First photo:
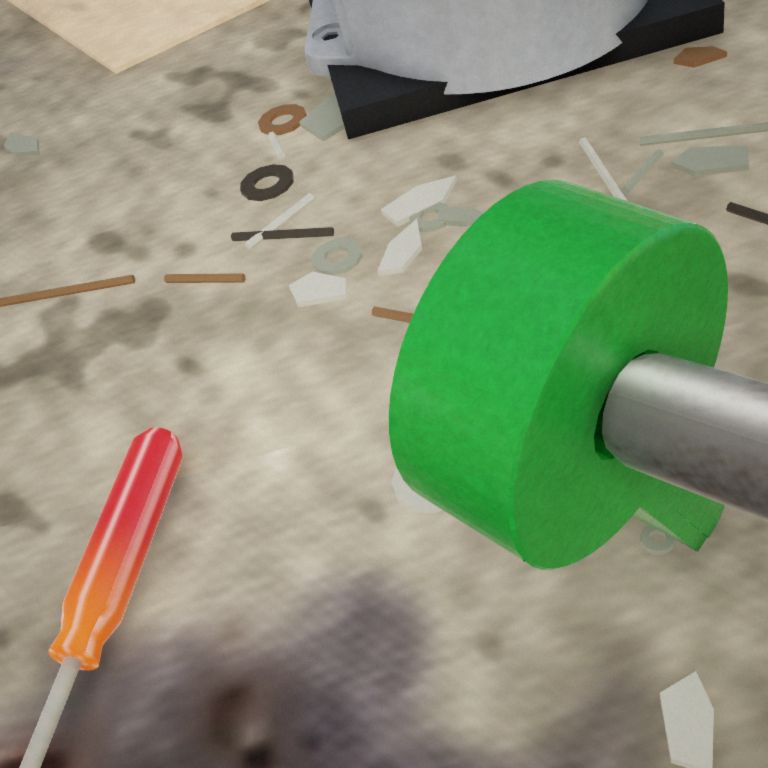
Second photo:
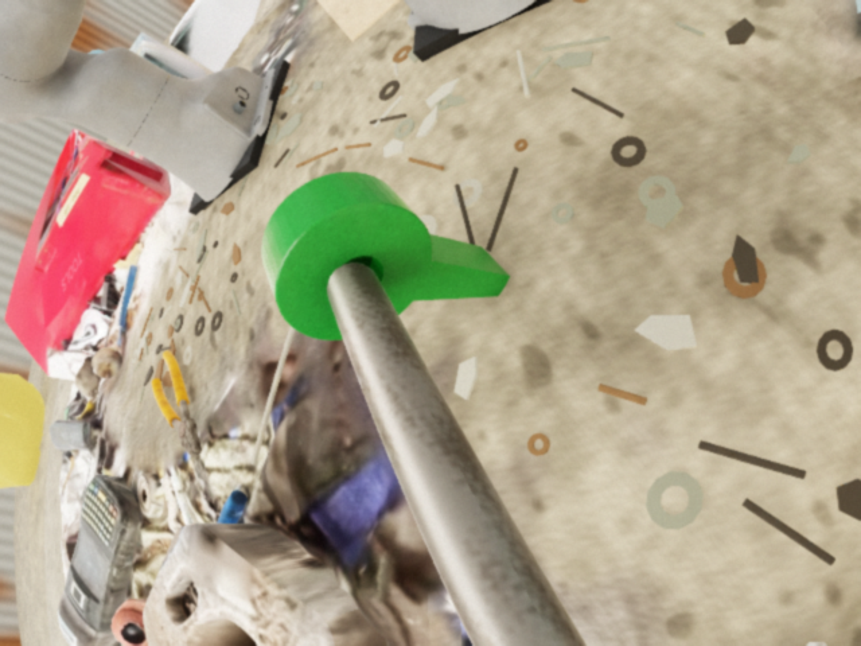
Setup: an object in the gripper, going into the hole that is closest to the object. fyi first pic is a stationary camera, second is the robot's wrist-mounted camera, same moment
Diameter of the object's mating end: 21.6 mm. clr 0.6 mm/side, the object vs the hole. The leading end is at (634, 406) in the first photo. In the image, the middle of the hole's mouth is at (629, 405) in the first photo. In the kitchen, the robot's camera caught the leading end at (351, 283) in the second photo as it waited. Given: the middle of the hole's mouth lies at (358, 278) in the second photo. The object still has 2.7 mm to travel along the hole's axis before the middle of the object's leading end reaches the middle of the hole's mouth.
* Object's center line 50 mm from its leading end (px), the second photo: (387, 363)
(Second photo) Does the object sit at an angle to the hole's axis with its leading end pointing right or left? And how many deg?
Right, 3°
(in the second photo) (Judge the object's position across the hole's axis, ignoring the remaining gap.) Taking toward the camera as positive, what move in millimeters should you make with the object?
-2.4 mm
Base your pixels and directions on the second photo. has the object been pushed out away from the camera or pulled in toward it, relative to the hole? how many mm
pulled in toward the camera, 2.4 mm
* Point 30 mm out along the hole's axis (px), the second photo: (387, 325)
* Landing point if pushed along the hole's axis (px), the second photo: (348, 279)
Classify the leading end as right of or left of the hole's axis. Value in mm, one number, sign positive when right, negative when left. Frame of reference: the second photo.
-3.7
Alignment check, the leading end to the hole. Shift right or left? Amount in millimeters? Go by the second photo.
Right, 3.7 mm
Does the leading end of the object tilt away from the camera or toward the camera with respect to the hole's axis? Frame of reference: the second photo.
Away
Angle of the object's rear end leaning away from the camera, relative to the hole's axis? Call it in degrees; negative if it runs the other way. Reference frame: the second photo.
-9
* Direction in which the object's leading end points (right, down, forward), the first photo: [-0.67, -0.27, 0.69]
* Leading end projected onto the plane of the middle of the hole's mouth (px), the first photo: (621, 400)
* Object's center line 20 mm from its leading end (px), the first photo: (733, 439)
